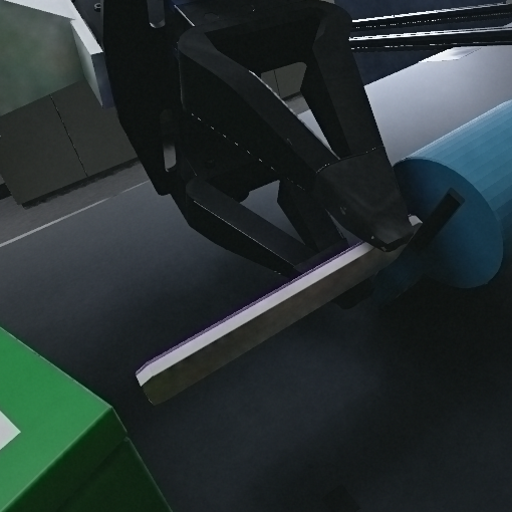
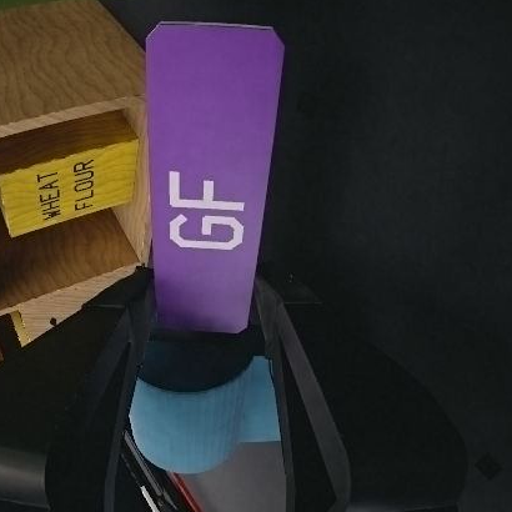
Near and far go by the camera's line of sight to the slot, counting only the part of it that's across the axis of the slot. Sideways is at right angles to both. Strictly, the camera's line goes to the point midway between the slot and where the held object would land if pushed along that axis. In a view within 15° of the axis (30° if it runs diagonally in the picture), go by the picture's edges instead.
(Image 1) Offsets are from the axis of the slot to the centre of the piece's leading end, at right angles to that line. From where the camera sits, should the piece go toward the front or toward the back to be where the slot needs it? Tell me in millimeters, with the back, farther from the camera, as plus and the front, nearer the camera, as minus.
-5.3 mm
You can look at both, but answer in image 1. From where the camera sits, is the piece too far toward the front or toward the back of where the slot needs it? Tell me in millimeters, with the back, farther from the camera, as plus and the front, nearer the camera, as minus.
+5.3 mm
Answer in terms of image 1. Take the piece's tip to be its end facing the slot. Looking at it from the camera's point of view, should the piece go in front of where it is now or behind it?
front
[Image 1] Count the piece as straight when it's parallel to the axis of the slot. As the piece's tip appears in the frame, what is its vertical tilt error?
Tip tilted down
